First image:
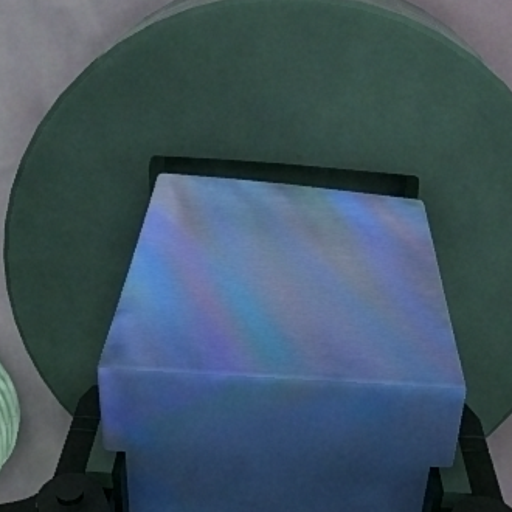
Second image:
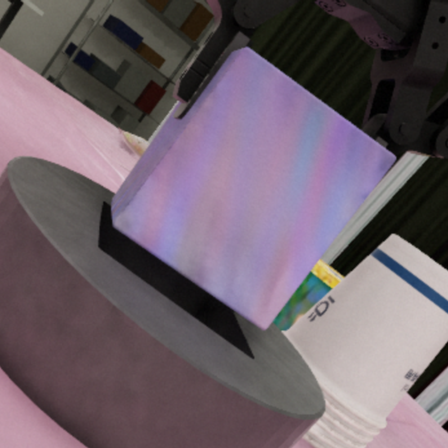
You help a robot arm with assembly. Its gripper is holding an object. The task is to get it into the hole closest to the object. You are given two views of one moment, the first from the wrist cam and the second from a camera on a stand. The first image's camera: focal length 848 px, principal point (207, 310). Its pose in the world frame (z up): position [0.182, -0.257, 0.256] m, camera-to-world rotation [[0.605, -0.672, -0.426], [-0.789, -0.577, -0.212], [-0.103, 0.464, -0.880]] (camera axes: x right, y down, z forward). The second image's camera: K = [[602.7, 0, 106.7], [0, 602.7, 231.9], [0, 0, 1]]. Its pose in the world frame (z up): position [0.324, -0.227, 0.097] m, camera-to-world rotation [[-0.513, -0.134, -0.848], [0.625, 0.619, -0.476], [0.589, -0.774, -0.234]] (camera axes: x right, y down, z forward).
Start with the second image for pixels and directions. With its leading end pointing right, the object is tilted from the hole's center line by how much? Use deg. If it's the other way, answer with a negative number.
3
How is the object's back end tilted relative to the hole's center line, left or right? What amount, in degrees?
Left, 3 degrees
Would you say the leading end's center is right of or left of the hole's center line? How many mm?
Left, 1 mm
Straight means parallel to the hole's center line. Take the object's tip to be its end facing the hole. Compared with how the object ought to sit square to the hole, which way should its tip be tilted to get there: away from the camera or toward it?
Away from the camera
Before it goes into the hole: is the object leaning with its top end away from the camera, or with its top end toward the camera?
away
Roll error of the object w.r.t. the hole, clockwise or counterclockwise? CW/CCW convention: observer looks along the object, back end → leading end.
Clockwise
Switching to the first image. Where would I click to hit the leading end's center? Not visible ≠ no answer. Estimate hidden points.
(280, 302)
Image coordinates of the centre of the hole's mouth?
(278, 291)
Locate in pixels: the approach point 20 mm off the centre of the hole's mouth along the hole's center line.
(275, 325)
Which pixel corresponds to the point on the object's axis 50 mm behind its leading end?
(279, 420)
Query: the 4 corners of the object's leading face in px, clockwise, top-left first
(158, 171), (432, 192), (385, 414), (153, 394)
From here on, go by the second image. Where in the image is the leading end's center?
(177, 257)
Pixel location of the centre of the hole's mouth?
(170, 270)
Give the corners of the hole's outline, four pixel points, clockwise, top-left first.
(103, 200), (224, 288), (255, 360), (93, 245)
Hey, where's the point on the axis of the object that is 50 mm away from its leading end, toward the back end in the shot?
(251, 157)
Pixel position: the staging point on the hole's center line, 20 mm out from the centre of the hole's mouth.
(200, 233)
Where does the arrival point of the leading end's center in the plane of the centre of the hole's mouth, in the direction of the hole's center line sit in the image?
(168, 269)
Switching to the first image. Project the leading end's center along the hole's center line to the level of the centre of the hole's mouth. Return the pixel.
(281, 291)
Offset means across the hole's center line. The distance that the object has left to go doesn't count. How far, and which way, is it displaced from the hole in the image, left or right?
1 mm right
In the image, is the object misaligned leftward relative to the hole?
No
